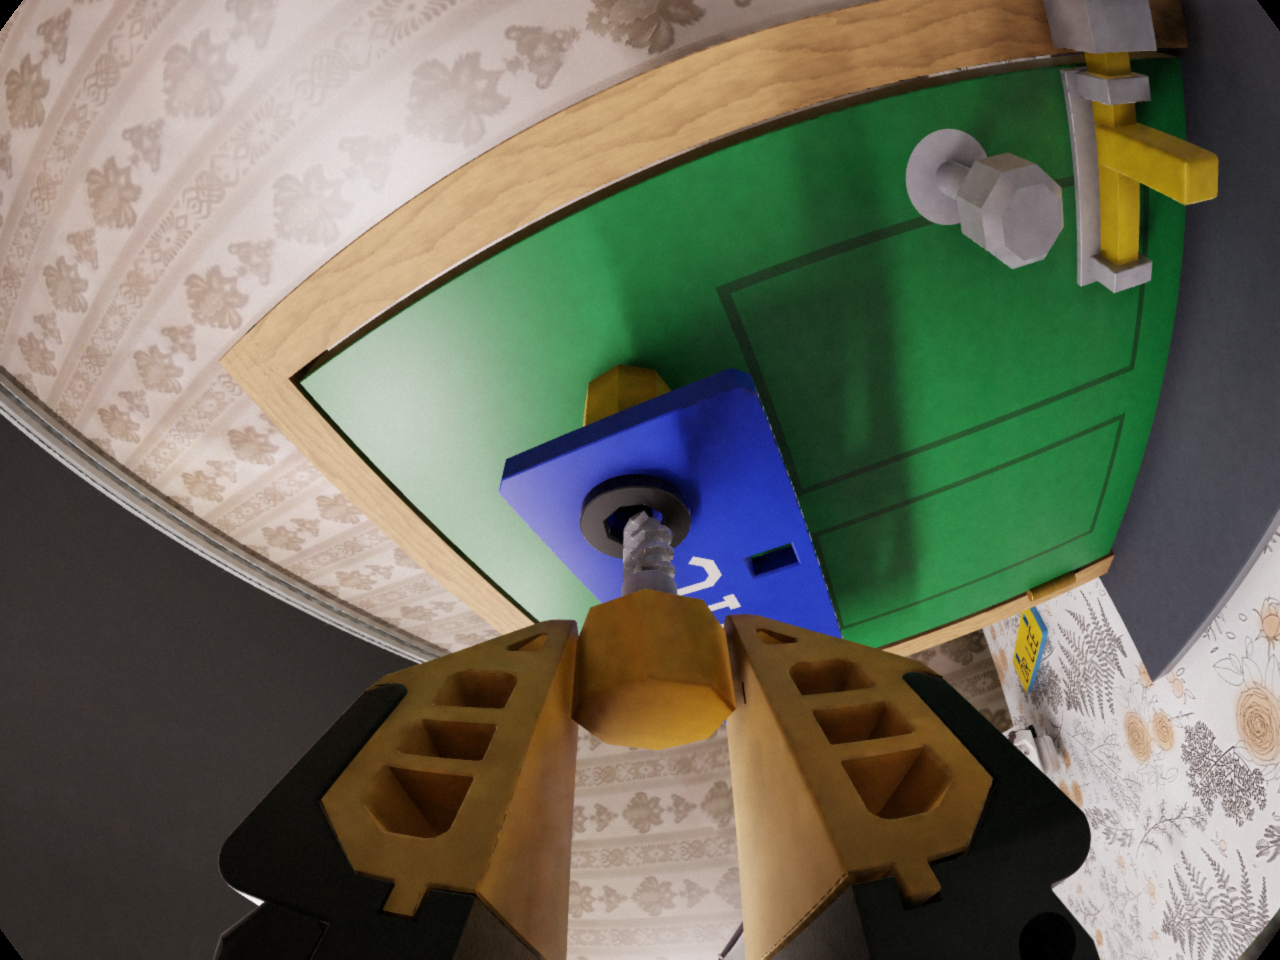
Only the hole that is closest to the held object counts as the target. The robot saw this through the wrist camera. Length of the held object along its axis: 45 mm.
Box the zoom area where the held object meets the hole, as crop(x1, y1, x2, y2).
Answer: crop(490, 450, 760, 720)
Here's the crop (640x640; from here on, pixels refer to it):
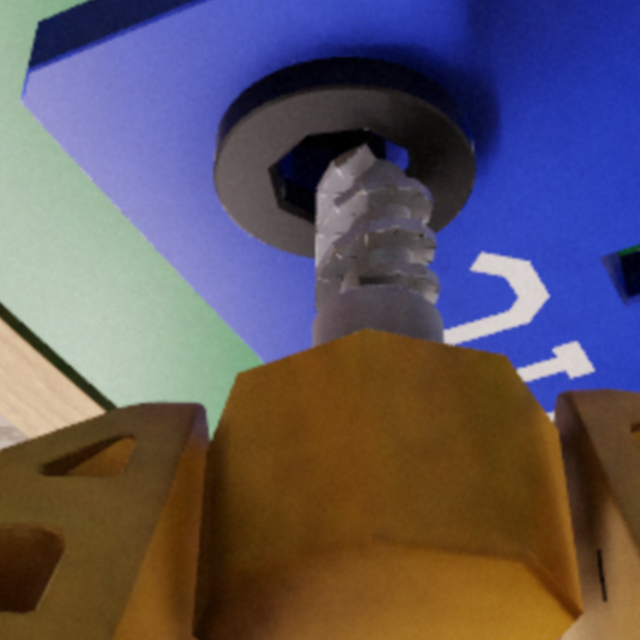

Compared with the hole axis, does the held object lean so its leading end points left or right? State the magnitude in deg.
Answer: Right, 1°

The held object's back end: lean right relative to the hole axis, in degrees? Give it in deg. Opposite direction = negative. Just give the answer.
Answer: -1

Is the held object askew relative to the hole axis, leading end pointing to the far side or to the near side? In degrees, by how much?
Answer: Far side, 6°

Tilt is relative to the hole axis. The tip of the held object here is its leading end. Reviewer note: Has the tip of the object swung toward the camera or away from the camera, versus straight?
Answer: The tip has swung 6° away from the camera.

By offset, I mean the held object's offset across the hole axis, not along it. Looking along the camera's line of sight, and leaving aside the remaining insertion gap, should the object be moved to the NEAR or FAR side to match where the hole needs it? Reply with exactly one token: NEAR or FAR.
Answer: FAR

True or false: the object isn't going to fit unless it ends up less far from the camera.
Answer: False
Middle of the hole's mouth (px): (344, 181)
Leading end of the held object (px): (373, 181)
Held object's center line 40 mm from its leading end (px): (385, 574)
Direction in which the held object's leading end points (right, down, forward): [-0.01, -0.60, 0.80]
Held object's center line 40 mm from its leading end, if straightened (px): (395, 601)
